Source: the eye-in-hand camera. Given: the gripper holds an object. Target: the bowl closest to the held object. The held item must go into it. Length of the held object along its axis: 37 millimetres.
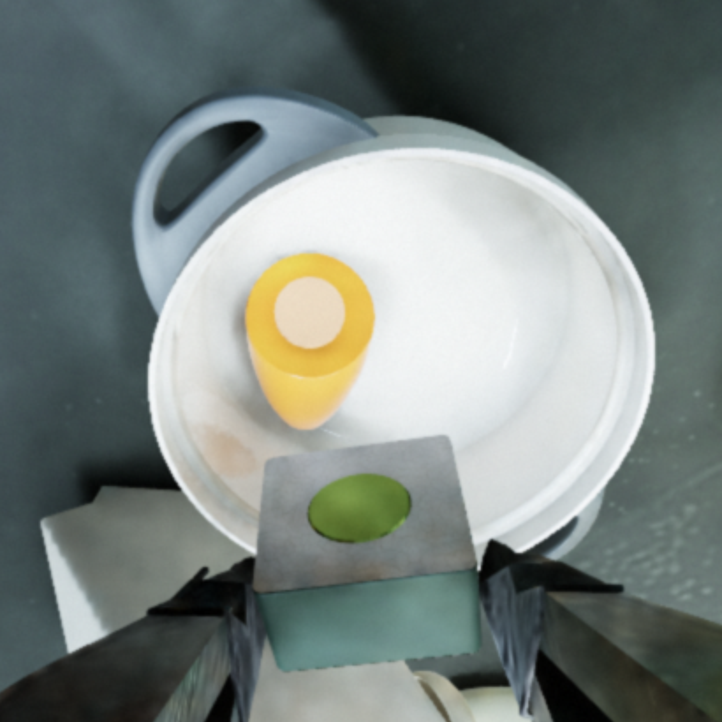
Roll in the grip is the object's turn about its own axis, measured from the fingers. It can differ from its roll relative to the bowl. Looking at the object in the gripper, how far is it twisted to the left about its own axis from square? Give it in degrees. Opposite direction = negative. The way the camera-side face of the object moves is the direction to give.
8.1
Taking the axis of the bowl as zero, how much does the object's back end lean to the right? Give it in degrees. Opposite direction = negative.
-0.5
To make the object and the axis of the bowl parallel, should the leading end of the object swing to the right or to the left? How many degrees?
left, 0.5°
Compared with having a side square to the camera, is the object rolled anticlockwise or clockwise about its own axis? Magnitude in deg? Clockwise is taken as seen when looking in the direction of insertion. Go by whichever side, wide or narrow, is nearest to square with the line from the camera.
anticlockwise, 4.9°
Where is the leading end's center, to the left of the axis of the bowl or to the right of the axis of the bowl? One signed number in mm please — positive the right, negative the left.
-9
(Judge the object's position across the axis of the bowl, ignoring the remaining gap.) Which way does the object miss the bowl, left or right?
left
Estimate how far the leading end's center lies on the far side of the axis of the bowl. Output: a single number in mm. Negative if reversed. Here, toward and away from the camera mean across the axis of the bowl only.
-2
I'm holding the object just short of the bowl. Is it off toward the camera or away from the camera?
It's off toward the camera.
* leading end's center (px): (362, 486)
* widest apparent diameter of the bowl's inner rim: 494 px
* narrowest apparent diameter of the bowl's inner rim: 420 px
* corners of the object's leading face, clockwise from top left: (264, 457), (449, 433), (455, 513), (284, 533)
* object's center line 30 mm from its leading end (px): (369, 594)
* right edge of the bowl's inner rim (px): (647, 379)
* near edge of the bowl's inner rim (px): (374, 159)
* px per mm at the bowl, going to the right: 4.3
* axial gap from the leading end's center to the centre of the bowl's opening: 30 mm
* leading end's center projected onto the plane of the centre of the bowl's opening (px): (356, 408)
